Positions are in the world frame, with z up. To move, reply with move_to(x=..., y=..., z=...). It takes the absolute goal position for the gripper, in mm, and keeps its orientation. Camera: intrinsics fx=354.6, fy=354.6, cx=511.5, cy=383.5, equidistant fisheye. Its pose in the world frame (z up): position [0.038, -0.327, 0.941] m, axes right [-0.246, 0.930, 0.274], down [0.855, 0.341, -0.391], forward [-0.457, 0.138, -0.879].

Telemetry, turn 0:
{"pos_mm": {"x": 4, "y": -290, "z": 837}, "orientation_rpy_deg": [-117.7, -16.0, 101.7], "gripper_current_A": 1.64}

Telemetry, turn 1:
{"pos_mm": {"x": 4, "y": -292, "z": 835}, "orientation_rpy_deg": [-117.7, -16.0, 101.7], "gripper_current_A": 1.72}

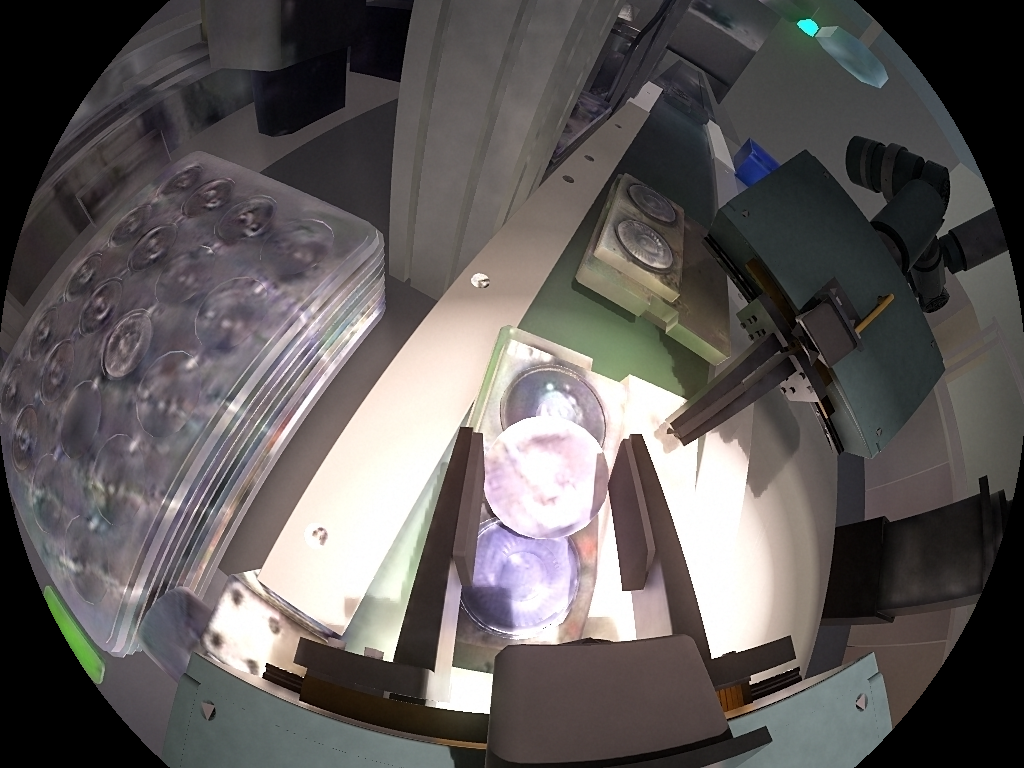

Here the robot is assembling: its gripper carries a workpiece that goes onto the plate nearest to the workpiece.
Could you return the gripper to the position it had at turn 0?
move_to(x=4, y=-290, z=837)

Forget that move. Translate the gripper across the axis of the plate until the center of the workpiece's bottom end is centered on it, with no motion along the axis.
move_to(x=9, y=-287, z=835)

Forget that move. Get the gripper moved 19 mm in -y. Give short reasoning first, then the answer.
Now at {"x": 4, "y": -292, "z": 835}
Move by {"x": 0, "y": -19, "z": 0}
x: 4 + 0 = 4
y: -292 - 19 = -311
z: 835 + 0 = 835
Answer: move_to(x=4, y=-311, z=835)

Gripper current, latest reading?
1.72 A
